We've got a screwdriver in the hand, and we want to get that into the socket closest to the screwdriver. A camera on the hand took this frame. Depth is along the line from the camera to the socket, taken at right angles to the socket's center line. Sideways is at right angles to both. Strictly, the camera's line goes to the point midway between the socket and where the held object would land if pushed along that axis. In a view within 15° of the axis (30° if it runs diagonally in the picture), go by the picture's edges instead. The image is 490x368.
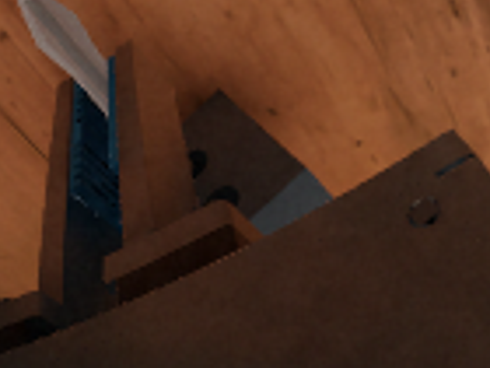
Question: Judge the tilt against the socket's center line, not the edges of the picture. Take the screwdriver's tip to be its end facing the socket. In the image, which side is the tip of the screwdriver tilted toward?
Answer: Left
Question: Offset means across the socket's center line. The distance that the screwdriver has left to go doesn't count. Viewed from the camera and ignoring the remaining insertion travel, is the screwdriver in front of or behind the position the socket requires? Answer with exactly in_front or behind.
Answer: in_front
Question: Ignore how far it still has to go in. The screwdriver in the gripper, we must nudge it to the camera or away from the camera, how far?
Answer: Away from the camera, 3 mm.
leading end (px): (182, 172)
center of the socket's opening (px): (191, 165)
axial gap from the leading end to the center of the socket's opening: 0.3 cm
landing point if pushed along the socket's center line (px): (187, 176)
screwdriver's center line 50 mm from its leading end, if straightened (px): (79, 68)
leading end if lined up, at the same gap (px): (186, 160)
